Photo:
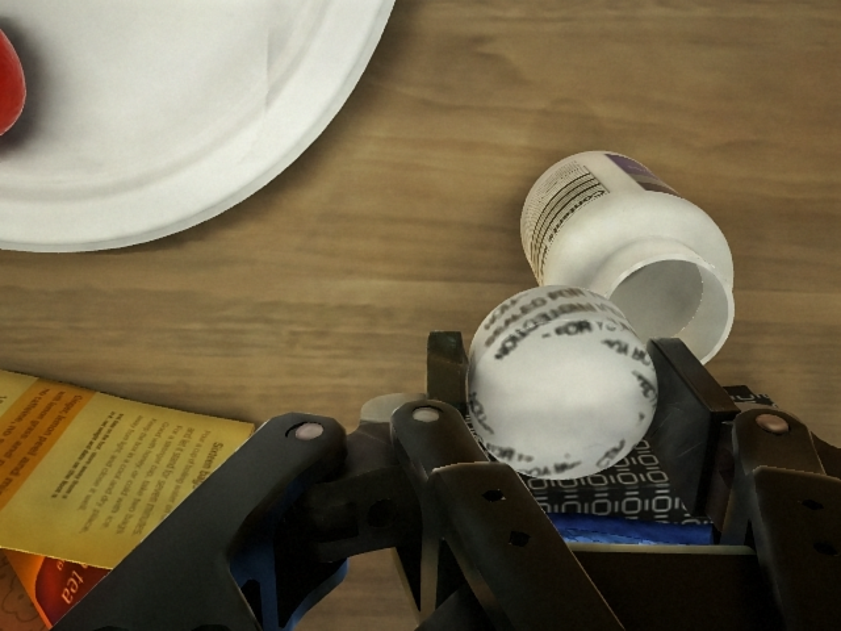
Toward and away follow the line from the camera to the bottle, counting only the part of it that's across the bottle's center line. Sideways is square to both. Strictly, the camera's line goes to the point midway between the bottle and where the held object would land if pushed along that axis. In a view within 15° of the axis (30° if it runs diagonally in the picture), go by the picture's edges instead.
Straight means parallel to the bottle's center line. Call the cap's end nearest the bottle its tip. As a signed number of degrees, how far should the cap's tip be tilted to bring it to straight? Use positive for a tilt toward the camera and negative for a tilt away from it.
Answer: -3°
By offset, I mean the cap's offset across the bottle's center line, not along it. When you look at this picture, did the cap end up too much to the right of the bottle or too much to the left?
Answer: left
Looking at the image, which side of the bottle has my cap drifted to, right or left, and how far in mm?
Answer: Left, 26.0 mm
